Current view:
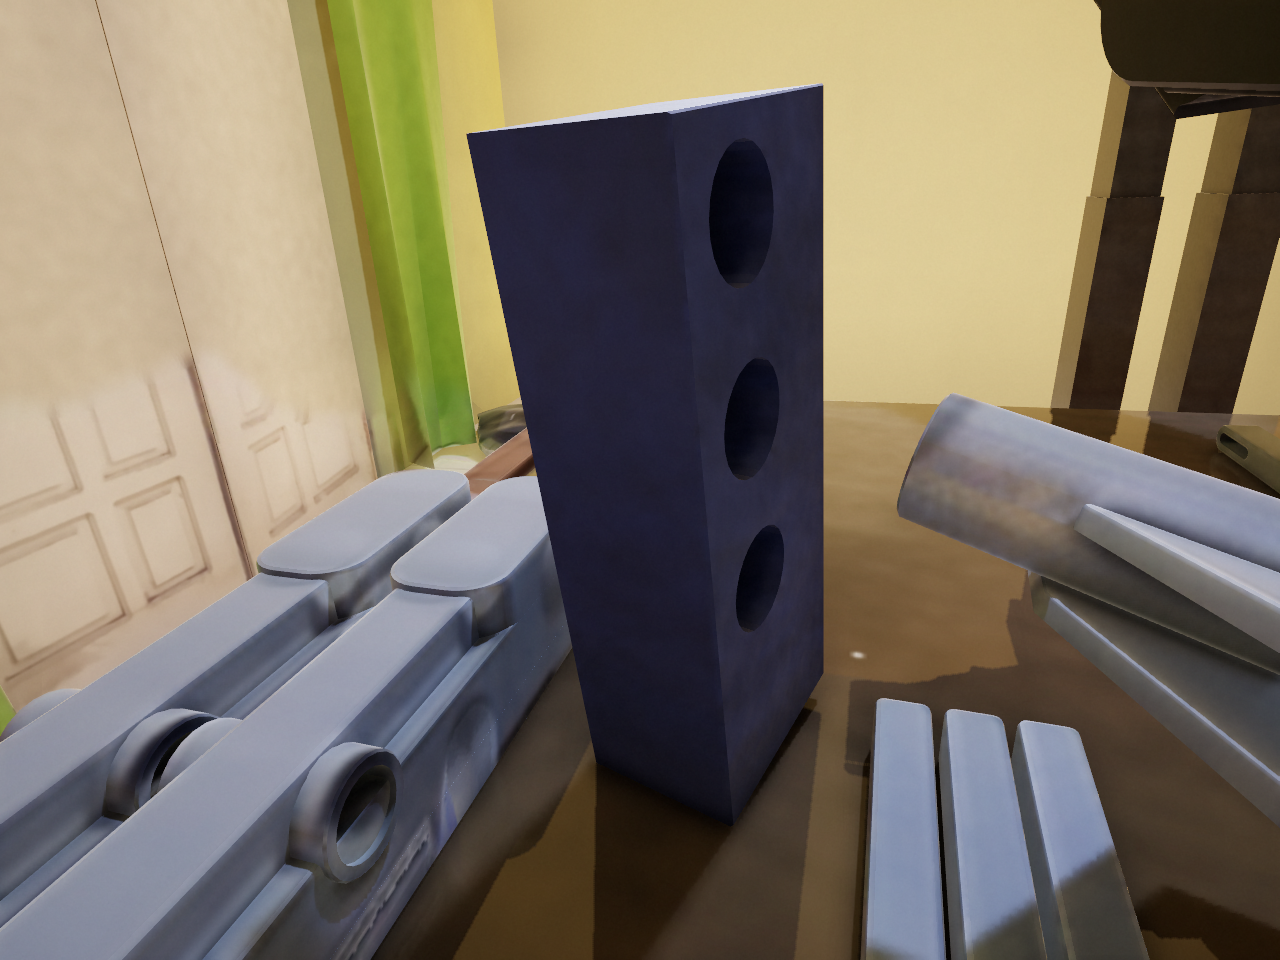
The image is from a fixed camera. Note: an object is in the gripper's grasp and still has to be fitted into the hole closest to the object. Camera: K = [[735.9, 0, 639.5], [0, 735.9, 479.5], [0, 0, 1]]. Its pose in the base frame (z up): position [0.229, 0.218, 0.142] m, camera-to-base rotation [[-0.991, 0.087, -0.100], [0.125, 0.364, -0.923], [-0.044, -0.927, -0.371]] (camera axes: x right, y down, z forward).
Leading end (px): (924, 454)
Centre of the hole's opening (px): (753, 419)
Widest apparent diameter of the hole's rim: 125 px
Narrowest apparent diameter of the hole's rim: 52 px
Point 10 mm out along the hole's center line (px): (801, 426)
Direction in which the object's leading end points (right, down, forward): [-0.81, -0.38, 0.45]
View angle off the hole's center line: 65°
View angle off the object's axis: 82°
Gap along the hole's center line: 32 mm
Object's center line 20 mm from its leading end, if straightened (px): (1054, 474)
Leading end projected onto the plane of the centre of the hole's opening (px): (753, 428)
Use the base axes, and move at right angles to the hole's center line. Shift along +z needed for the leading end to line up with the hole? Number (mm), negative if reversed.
2
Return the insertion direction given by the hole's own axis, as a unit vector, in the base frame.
[0.75, -0.66, 0.00]
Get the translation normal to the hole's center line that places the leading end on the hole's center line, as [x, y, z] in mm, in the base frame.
[0.1, 0.1, 2.0]
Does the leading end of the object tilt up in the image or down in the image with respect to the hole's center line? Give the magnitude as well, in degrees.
12° up
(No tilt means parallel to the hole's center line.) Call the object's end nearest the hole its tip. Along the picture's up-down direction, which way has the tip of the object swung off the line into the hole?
Upward
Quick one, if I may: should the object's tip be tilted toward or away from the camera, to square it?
Away
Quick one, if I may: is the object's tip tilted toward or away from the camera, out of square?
Toward
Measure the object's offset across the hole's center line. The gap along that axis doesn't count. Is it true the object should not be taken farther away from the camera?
Yes
